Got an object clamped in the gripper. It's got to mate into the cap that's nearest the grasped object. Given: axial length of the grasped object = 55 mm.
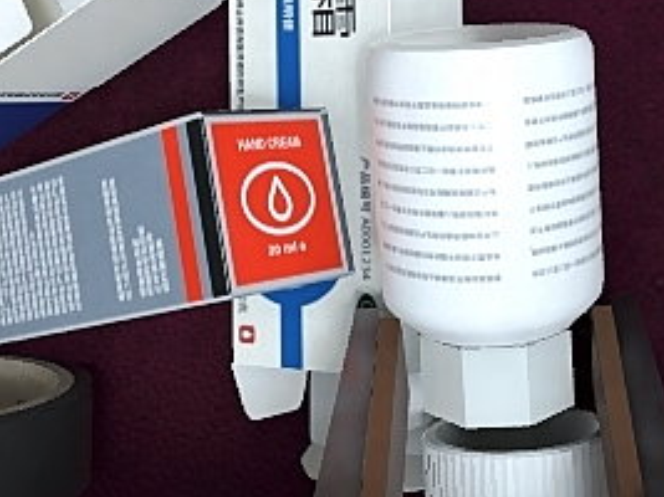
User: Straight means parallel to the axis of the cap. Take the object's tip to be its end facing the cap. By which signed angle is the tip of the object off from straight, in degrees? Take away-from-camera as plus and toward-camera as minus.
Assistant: +9°

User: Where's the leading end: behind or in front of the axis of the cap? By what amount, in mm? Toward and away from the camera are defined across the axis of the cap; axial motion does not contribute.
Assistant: 2.1 mm in front
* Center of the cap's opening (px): (517, 428)
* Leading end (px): (499, 396)
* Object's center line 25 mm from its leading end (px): (489, 235)
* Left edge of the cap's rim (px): (433, 432)
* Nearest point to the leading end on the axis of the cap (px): (515, 392)
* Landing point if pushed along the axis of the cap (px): (501, 432)
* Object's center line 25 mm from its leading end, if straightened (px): (489, 231)
